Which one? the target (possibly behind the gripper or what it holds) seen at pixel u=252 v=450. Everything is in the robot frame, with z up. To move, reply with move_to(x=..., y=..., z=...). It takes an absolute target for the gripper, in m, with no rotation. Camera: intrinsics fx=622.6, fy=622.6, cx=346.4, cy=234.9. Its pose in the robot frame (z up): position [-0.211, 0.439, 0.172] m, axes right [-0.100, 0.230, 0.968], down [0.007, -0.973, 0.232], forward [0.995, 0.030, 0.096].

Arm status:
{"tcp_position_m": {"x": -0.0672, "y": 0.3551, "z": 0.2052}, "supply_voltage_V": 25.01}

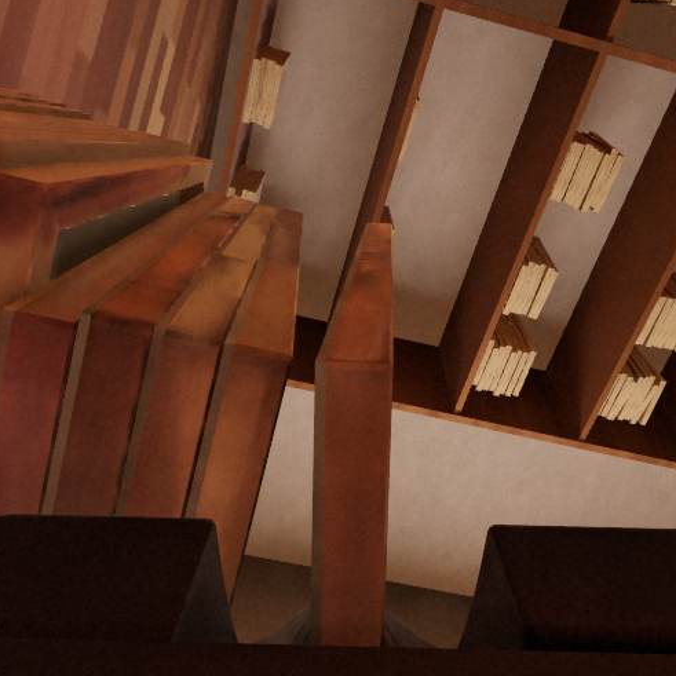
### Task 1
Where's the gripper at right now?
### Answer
{"x": -0.0672, "y": 0.3551, "z": 0.2052}
